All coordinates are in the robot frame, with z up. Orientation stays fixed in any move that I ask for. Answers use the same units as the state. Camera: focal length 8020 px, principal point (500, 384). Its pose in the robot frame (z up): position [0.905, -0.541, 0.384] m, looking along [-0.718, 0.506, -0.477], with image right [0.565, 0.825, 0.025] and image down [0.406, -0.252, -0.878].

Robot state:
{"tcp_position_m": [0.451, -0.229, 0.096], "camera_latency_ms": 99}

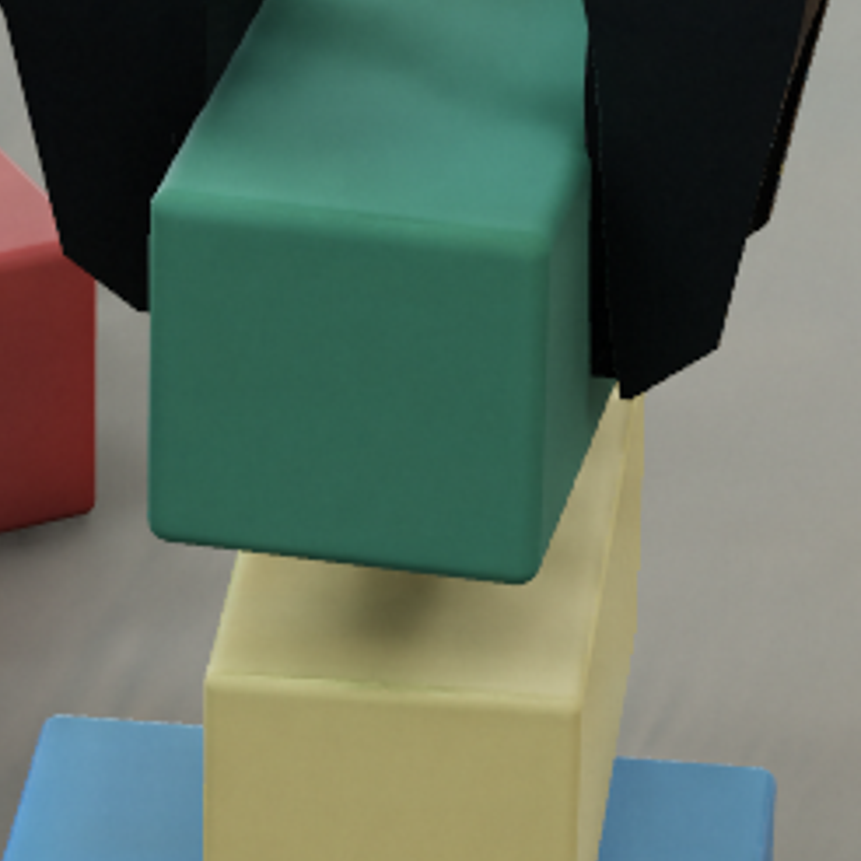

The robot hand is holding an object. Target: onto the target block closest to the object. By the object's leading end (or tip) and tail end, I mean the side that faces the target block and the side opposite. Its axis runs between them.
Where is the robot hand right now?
[0.451, -0.229, 0.096]

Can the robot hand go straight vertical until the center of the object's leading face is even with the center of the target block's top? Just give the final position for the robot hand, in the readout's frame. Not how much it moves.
[0.451, -0.229, 0.083]

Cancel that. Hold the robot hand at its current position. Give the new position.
[0.451, -0.229, 0.096]
